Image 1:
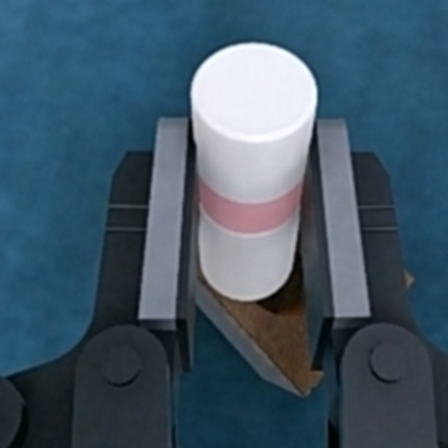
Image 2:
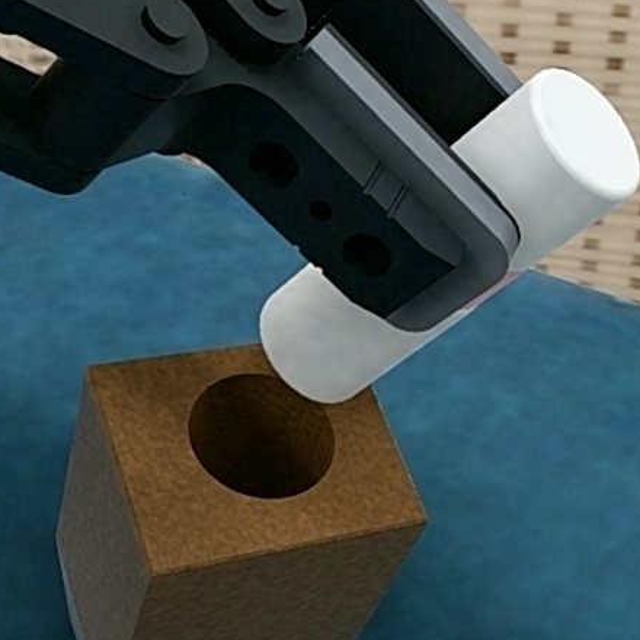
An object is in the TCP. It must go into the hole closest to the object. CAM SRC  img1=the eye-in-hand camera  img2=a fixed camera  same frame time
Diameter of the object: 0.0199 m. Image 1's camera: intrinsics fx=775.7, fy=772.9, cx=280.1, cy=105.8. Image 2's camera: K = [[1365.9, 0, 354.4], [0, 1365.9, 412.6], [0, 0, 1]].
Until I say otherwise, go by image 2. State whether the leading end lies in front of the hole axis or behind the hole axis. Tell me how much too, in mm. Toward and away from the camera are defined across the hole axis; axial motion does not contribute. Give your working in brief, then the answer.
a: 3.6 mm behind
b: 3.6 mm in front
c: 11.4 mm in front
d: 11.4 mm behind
Image 2: leading end at [309, 348], hole at [262, 434]
Image 1: leading end at [246, 258], hole at [289, 264]
Let g be the gap along the axis, d the offset away from image 2's camera, and s the offset to the right in image 2
s ≈ 2.0 mm
In image 2 it looks 15.2 mm out along the axis: 0.58 g + 0.81 d - 0.01 s = 15.2
In image 1 it looks -8.6 mm out along the axis: 0.21 g - 0.97 d + 0.15 s = -8.6
Solving: g = 10.3 mm, d = 11.4 mm
So: d

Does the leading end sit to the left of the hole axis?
no

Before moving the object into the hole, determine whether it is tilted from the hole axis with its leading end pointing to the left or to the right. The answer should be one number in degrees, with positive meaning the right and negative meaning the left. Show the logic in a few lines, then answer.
Leading end at [309, 348]
50 mm back along its center line: [535, 173]
If it were straight, that would be at [401, 113]
The difference has a component of 149.0 px to the right
At about 7.71 px/mm, that's 149.0 / 7.71 = 19.3 mm
Its rear end leans asin(19.3 / 50) = 23° that way, so its leading end points to the left
So: -23
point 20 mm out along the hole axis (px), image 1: [309, 258]
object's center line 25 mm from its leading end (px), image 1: [249, 200]
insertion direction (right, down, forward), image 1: [-0.19, 0.25, 0.95]
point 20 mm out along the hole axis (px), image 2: [291, 359]
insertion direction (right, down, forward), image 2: [-0.26, 0.56, 0.79]
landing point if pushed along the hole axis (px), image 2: [294, 385]
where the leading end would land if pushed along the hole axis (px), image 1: [240, 261]
